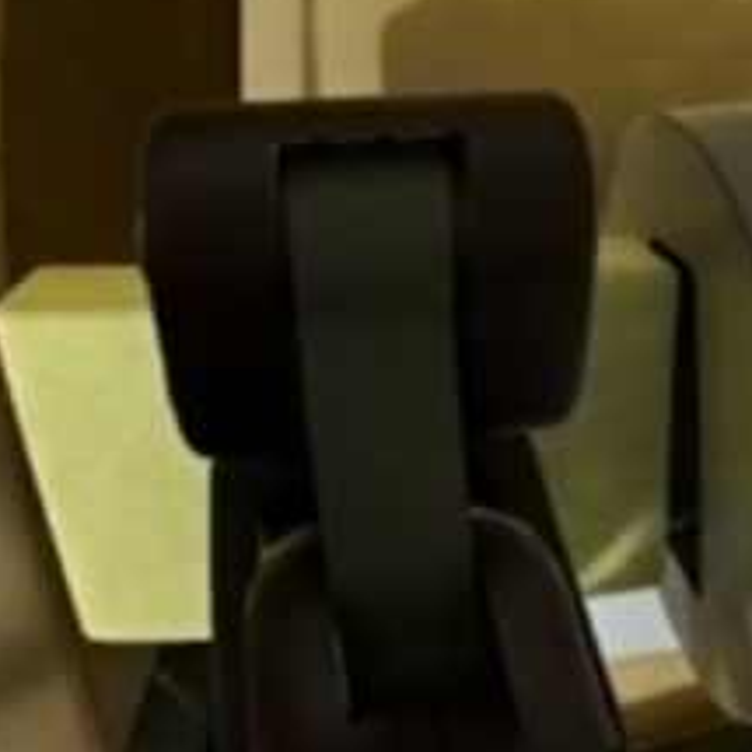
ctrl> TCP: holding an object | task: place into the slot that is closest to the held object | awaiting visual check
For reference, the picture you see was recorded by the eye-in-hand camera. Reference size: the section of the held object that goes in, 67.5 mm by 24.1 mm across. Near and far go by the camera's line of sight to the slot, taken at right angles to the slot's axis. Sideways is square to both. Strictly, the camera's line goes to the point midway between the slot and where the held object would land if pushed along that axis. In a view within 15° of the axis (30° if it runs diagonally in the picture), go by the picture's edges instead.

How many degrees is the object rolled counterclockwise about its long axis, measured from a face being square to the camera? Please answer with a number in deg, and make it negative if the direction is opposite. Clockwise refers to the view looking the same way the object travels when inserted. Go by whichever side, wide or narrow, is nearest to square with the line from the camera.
-29

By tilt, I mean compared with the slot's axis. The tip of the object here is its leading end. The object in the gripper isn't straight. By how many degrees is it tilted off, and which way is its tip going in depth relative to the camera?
7°, tip away from the camera

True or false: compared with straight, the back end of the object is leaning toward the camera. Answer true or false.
true

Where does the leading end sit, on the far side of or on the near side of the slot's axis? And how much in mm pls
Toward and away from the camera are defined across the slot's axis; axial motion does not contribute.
Unclear from this view: probably between 6 mm to the near side and 6 mm to the far side. A closer look or another angle would help.

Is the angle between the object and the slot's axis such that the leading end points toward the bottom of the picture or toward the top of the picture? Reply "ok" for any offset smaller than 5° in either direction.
ok

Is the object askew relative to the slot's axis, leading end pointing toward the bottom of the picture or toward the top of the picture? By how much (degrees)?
1° down
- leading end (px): [654, 416]
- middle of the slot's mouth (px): [677, 423]
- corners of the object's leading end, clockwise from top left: [637, 236], [686, 268], [669, 586], [629, 527]
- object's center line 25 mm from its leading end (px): [527, 434]
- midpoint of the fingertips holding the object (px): [355, 408]
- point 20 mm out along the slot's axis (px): [576, 440]
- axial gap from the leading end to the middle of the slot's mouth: 5 mm
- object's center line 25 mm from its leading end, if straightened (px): [525, 437]
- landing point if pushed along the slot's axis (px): [678, 412]
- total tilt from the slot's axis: 7°
